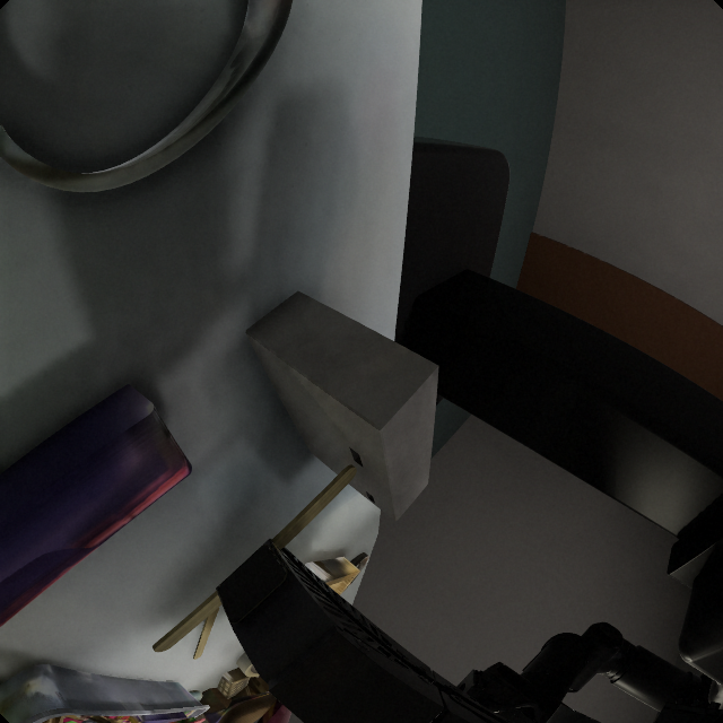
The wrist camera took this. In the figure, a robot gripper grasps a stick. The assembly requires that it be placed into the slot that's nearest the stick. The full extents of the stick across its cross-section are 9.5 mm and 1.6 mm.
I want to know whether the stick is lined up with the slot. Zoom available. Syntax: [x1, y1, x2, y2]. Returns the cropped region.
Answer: [280, 400, 400, 520]
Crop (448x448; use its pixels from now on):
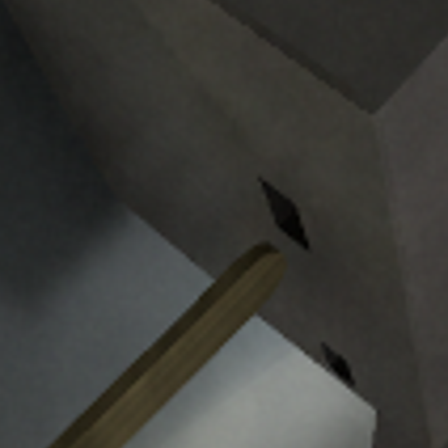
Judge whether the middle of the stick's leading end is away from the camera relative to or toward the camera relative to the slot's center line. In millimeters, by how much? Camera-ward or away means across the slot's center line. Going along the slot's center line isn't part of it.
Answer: 5.3 mm toward
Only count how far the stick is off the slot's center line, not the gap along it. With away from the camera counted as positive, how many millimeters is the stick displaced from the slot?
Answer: -5.3 mm
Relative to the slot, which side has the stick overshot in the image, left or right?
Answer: Right
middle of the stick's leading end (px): (279, 252)
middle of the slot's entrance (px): (285, 216)
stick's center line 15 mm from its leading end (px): (175, 358)
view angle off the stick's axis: 79.1 deg
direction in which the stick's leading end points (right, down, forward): [0.67, -0.62, 0.41]
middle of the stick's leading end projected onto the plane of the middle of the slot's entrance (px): (308, 221)
